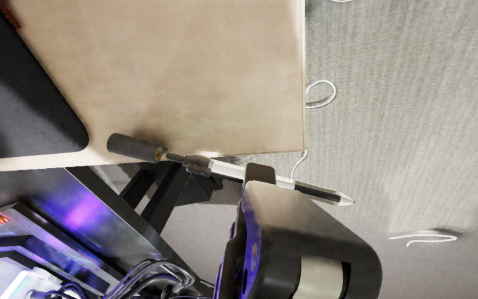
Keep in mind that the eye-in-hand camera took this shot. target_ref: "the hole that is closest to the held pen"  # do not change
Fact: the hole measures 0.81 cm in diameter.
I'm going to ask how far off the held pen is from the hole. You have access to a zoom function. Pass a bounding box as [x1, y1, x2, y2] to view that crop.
[120, 90, 220, 190]
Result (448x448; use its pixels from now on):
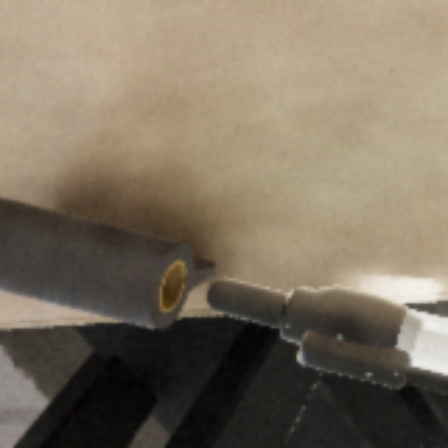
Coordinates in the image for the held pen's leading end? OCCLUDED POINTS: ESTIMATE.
[211, 292]
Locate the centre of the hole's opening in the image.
[173, 286]
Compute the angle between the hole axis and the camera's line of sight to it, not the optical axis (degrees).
68.1 degrees
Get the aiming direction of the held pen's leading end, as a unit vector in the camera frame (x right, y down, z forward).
[-0.97, -0.24, 0.01]
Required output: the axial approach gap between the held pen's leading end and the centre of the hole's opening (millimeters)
8 mm
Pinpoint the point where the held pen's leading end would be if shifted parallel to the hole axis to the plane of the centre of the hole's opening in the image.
[167, 281]
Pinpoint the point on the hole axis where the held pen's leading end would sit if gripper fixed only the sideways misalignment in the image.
[215, 297]
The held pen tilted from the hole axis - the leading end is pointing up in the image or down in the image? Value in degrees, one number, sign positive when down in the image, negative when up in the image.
0.0
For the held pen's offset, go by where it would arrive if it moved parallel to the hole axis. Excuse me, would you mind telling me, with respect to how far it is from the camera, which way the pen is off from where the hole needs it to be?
Too near the camera
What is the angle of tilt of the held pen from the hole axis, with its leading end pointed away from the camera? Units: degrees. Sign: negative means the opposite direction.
-0.4
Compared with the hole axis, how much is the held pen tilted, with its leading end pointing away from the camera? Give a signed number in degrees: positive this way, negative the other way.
-0.4
